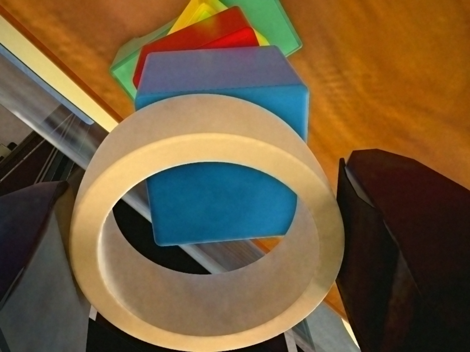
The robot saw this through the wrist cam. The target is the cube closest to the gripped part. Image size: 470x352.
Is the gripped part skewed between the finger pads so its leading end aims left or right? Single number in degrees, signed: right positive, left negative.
0.1
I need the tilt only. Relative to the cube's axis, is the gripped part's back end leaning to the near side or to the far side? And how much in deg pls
Far side, 0.9°
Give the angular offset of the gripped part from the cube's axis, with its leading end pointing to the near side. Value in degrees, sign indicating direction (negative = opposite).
0.9
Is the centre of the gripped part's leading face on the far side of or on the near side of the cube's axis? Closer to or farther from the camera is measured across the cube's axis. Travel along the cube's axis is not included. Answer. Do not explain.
Far side
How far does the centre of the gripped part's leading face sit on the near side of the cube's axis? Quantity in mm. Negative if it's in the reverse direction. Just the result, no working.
-3.7
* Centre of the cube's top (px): [226, 175]
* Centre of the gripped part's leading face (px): [206, 203]
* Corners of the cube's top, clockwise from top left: [131, 97], [312, 86], [304, 237], [154, 250]
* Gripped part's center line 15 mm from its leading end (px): [211, 260]
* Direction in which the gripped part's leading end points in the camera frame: [-0.11, -0.50, 0.86]
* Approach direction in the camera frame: [-0.10, -0.49, 0.86]
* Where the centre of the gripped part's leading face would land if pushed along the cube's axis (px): [205, 195]
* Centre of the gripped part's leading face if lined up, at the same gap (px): [228, 182]
